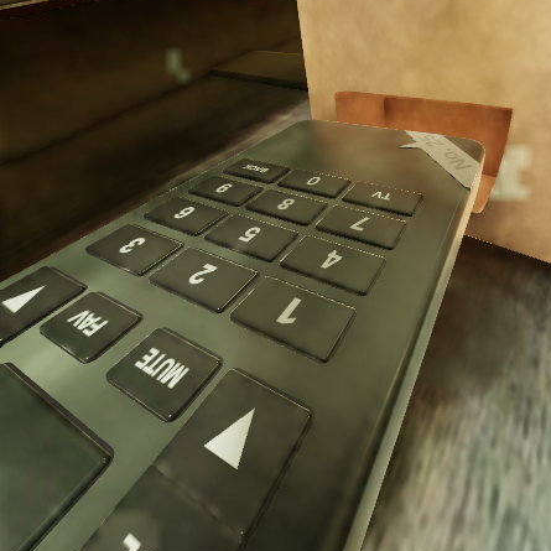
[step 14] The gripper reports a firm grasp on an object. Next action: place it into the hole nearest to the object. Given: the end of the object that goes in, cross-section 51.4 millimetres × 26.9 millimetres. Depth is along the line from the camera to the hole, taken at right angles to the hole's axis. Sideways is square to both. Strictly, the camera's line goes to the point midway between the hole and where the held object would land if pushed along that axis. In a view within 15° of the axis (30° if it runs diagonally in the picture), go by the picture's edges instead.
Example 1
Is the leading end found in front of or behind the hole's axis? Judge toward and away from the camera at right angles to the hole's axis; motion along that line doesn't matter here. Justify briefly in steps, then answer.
Leading end at [388, 170], hole at [407, 148]
Gap along the axis ≈ 7.0 mm
Pushed straight in, it lands at [401, 162]
Its miss has a component of 12.4 px away from the viewer
Scale that way ≈ 2.76 px/mm
Offset = 12.4 / 2.76 = 4.5 mm
So: behind

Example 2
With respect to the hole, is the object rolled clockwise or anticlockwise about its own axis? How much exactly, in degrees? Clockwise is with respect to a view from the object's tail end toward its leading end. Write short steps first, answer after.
Across its leading end, its midline runs from [318, 157] to [474, 186]
Matched to the hole, that would run from [318, 159] to [474, 184]
So it's rolled about 1° clockwise
So: 1° clockwise

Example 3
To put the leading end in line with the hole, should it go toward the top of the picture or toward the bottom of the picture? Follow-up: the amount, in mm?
2.6 mm up

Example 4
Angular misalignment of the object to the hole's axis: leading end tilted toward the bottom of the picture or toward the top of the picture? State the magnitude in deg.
11° up

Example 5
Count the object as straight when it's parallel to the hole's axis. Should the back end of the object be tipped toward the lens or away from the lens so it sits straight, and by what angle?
Away from the lens, 3°
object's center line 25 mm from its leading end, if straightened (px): [324, 209]
